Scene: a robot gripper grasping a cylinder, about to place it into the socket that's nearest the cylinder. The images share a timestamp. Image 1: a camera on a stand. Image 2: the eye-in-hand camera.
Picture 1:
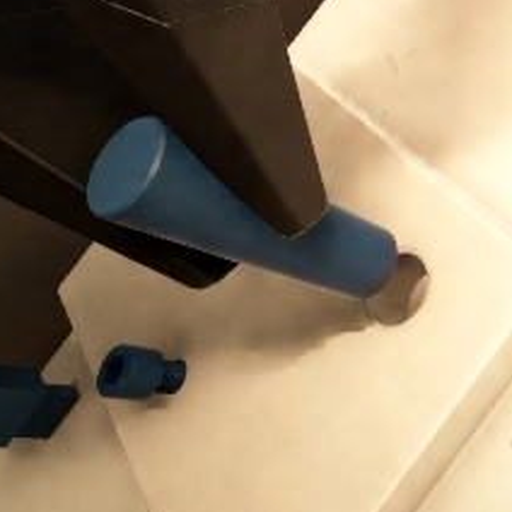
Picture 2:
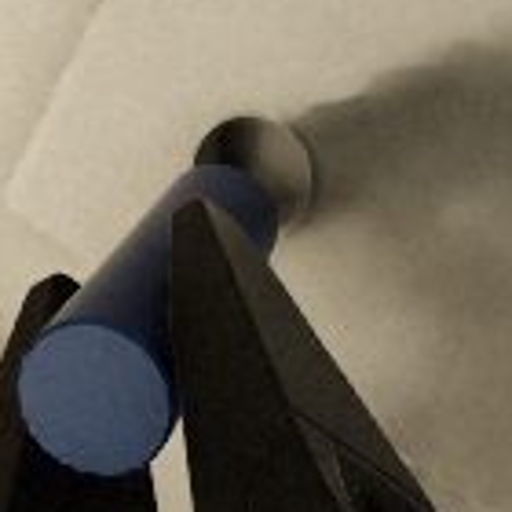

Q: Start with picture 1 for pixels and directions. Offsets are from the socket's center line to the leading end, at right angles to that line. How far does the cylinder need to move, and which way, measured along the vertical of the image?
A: 3.0 mm toward the bottom

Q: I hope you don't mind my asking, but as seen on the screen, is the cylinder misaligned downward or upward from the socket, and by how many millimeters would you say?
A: Upward, 3.0 mm

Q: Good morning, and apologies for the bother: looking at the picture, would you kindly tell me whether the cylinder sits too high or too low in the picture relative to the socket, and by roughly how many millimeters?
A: Too high, by 3.0 mm

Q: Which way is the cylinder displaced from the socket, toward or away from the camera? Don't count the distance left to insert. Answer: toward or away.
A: toward
